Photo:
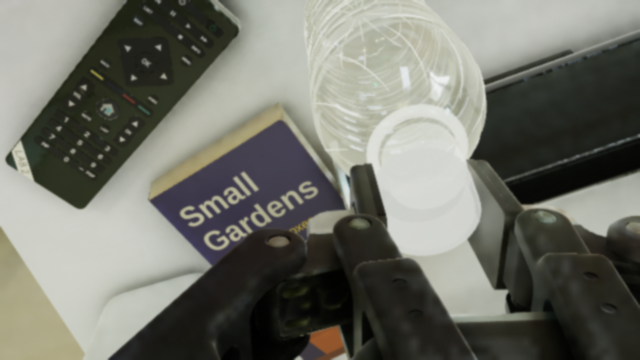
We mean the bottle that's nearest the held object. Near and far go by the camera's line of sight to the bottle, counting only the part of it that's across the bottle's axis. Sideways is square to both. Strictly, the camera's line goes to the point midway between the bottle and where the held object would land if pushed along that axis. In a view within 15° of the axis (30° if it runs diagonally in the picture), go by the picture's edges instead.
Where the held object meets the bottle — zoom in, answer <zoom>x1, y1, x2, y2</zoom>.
<zoom>320, 80, 520, 280</zoom>
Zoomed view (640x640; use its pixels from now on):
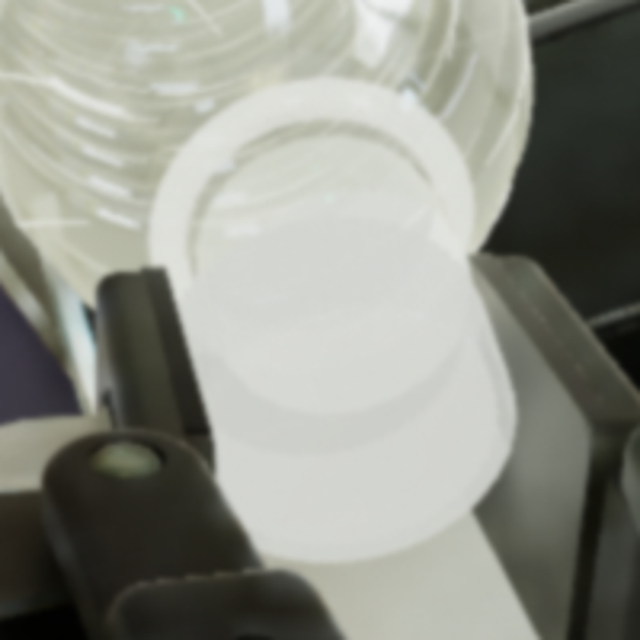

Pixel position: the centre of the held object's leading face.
(322, 348)

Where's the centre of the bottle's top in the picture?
(343, 305)

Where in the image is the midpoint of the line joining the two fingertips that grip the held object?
(304, 360)

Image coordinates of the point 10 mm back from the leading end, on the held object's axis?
(341, 420)

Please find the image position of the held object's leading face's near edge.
(270, 226)

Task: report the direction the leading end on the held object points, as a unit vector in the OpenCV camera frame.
[-0.02, -0.60, 0.80]

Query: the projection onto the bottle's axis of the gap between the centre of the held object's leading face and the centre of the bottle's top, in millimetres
3.9 mm

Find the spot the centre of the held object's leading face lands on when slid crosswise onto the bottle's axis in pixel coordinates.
(352, 327)

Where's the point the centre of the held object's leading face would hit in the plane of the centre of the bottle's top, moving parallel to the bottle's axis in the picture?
(313, 326)

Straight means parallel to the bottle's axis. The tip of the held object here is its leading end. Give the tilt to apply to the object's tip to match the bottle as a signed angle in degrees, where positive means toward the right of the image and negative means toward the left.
-4°

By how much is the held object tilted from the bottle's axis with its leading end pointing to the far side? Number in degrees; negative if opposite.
-5

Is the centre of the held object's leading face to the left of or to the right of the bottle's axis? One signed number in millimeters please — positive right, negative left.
-3.2

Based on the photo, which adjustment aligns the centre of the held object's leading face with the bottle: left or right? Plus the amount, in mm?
right, 3.2 mm
